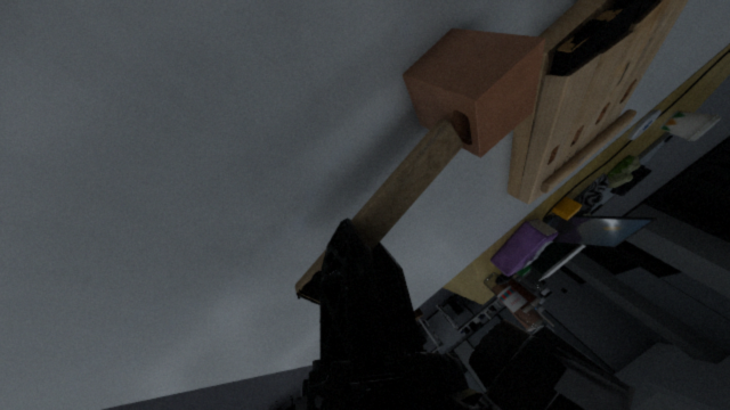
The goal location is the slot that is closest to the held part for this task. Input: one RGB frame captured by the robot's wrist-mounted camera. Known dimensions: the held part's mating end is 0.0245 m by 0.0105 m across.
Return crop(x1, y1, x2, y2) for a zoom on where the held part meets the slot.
crop(350, 70, 510, 230)
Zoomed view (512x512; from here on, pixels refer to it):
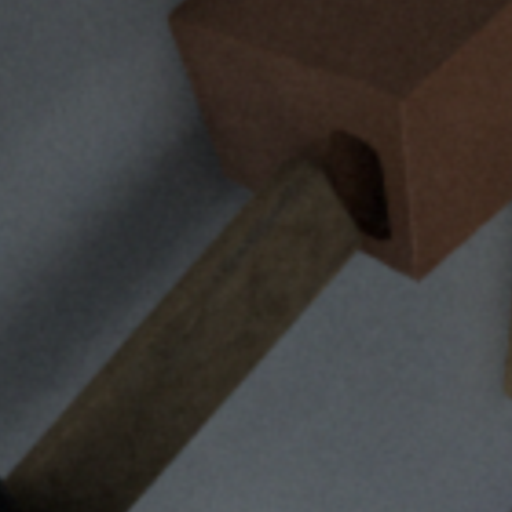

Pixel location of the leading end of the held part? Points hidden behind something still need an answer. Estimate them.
(325,201)

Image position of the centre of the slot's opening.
(360,189)

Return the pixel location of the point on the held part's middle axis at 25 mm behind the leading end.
(242,295)

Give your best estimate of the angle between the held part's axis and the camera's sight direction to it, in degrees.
64

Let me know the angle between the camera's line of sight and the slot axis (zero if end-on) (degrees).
64

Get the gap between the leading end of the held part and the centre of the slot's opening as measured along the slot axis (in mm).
1

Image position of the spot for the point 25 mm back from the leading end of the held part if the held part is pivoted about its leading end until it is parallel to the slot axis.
(230,286)

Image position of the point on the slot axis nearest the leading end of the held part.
(355,193)

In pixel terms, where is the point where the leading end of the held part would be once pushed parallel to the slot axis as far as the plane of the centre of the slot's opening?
(330,196)

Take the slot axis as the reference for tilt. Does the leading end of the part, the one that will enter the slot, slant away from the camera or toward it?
away

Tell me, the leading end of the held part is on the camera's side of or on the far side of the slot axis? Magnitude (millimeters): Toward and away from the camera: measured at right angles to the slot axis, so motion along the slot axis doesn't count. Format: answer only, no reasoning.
11 mm to the far side

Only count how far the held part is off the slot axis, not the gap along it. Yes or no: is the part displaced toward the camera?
No

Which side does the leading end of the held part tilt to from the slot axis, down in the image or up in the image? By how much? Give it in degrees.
7° up

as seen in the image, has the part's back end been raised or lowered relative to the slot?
it's been lowered.

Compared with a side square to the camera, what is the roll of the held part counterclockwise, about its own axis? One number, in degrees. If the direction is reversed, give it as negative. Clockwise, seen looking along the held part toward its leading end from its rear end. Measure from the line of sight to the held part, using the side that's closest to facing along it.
-35

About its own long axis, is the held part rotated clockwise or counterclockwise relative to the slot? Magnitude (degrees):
20° counterclockwise

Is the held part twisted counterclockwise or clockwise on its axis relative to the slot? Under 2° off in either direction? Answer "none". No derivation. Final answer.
counterclockwise
